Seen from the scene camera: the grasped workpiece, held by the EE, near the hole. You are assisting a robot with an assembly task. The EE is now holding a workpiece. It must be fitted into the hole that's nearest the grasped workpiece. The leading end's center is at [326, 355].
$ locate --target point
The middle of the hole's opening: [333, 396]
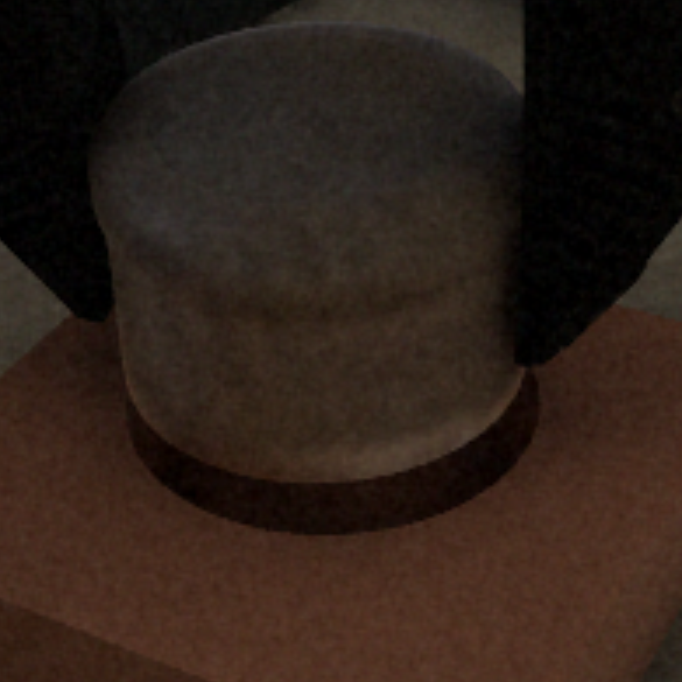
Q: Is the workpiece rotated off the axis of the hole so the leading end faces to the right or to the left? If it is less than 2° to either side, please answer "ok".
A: ok
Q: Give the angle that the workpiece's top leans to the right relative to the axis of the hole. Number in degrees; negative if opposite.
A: -0.8
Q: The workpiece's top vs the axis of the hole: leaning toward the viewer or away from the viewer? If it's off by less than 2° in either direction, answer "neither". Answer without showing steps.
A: neither
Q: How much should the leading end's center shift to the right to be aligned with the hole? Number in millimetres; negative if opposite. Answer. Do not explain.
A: 0.8
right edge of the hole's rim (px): [539, 388]
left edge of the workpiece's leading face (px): [125, 365]
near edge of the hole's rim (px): [339, 535]
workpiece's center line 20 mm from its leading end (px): [320, 251]
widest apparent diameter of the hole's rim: 414 px
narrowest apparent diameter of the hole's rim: 253 px
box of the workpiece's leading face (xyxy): [126, 242, 527, 488]
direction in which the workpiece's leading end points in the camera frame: [0.03, 0.76, 0.65]
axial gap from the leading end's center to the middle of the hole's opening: 7.5 mm
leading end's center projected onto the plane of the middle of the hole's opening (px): [327, 392]
